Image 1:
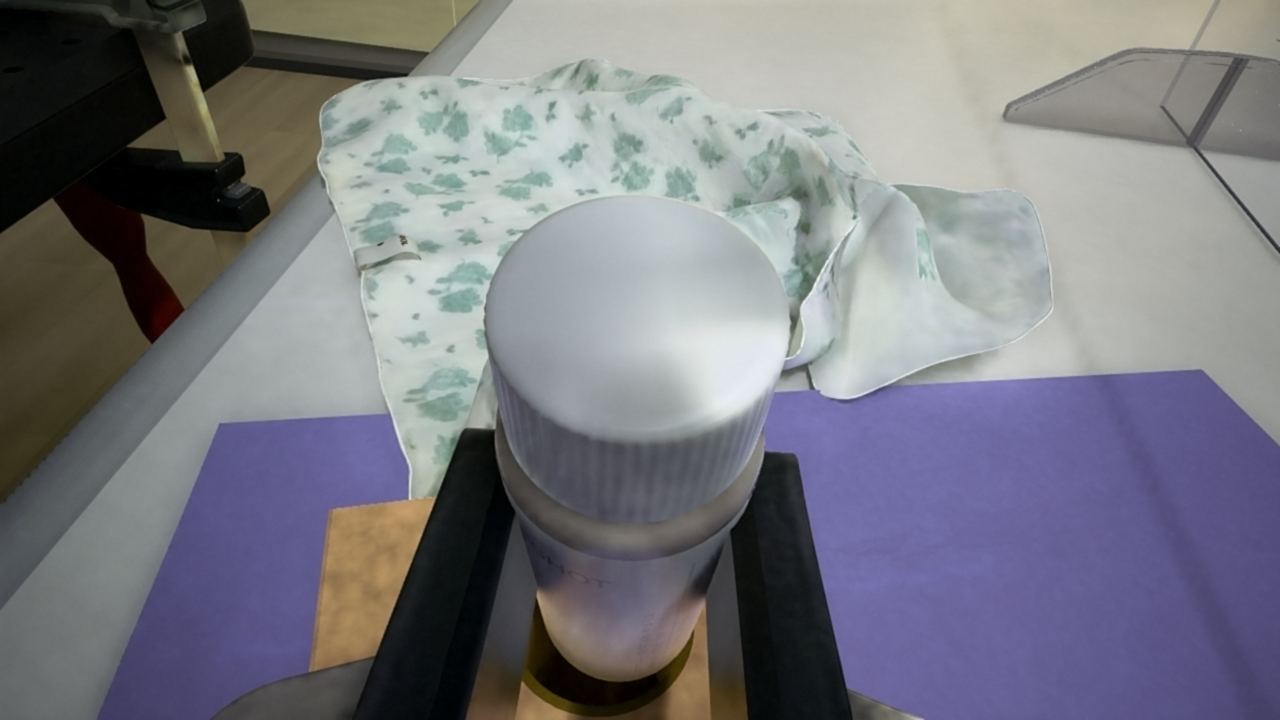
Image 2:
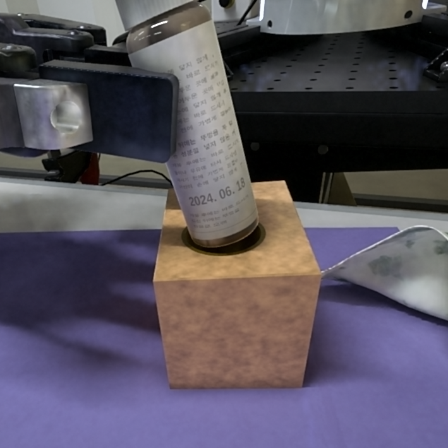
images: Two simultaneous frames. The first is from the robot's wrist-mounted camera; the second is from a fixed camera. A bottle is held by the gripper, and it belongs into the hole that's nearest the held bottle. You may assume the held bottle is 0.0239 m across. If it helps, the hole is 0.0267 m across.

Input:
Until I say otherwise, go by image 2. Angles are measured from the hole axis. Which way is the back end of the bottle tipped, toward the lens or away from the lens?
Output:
Away from the lens
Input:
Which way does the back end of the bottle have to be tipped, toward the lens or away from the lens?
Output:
Toward the lens
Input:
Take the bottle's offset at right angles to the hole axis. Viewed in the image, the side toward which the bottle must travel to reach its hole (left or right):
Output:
Left
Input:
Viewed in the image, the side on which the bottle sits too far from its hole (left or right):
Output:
Right
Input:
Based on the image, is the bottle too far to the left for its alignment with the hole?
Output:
No
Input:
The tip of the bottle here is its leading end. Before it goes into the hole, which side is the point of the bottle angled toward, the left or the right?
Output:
It's angled toward the right.
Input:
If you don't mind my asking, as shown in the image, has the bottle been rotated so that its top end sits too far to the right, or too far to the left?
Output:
Its top end sits 14° too far to the left.
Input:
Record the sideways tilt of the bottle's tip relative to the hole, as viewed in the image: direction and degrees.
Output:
Right, 14°
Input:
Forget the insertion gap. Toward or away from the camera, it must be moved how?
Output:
Away from the camera
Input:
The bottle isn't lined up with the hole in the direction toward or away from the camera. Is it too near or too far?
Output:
Too near
